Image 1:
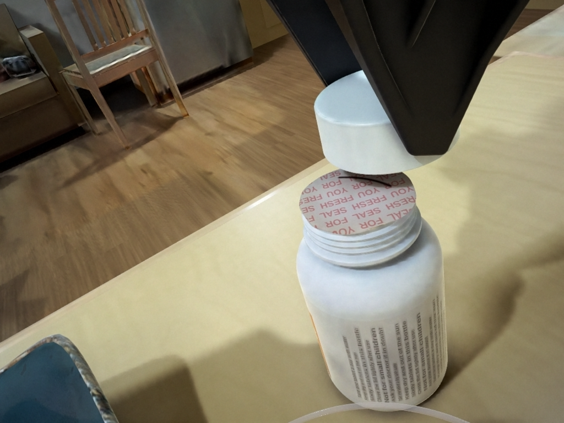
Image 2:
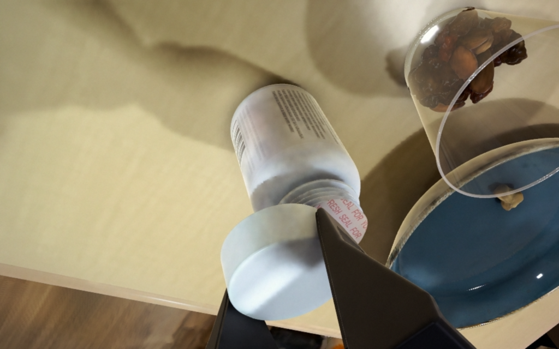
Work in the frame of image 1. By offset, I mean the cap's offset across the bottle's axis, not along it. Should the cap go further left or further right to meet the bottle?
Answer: left

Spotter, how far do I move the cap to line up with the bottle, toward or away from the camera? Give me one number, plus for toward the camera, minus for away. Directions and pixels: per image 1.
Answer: +19 mm

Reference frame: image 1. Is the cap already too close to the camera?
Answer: No
